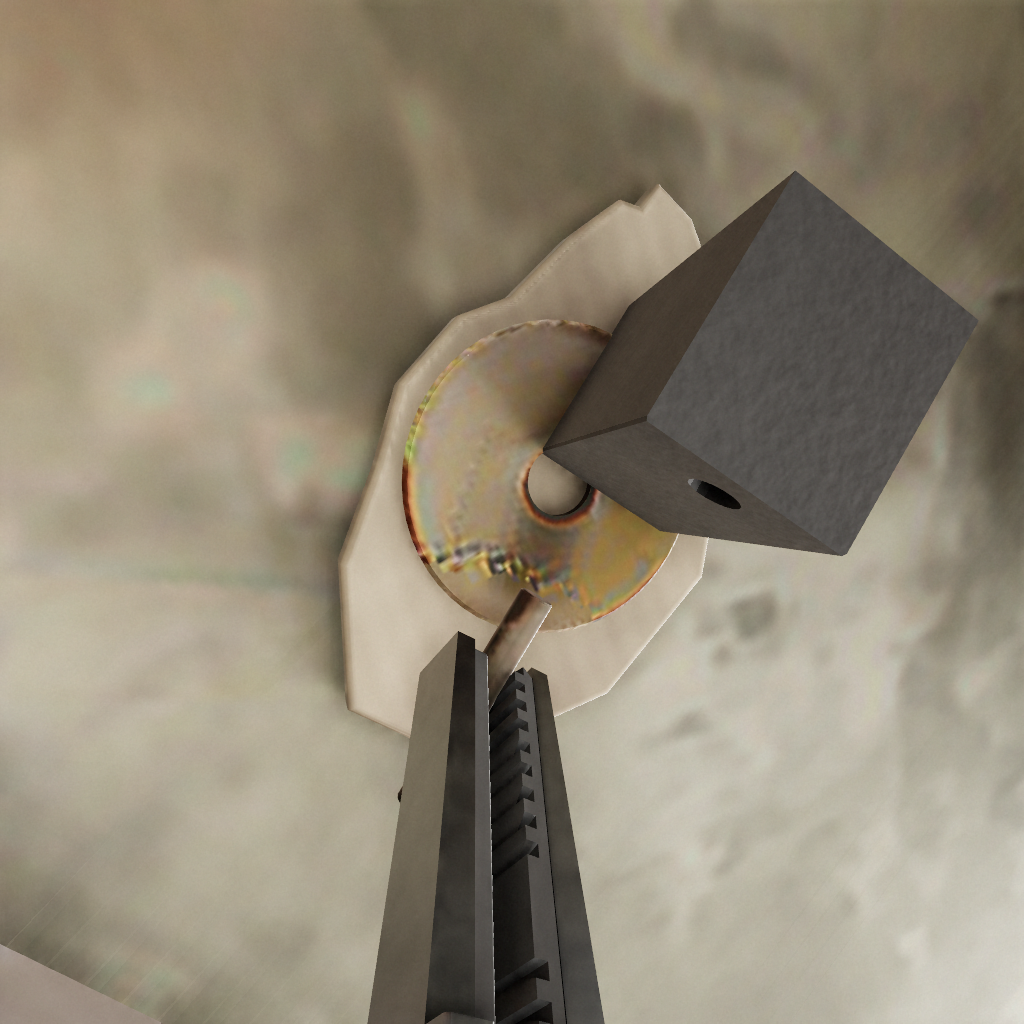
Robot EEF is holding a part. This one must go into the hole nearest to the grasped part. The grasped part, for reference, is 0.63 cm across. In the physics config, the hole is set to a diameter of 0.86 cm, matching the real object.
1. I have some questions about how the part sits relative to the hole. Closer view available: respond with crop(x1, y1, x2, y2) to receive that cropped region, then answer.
crop(430, 430, 780, 780)
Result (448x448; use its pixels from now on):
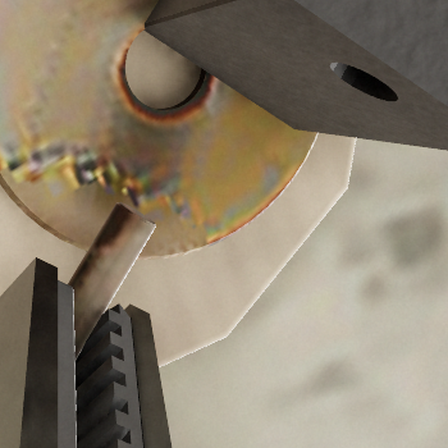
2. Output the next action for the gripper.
Tilt the part's rear end 5° to the near side, pivoting on its leading end. Move the part 16.0 mm right and 16.4 mm to the near side. Then push it straight in.
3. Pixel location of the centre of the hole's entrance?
[363, 82]
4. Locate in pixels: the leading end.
[137, 212]
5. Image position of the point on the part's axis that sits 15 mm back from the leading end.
[81, 305]
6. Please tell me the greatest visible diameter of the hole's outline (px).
76 px
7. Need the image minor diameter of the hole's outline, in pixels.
19 px
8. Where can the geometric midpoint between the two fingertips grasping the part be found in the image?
[69, 317]
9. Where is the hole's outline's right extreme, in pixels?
[397, 100]
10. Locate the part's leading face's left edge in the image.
[117, 200]
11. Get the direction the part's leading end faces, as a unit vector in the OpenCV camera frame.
[0.51, -0.86, -0.01]
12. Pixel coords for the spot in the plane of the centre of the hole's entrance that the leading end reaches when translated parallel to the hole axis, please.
[237, 46]
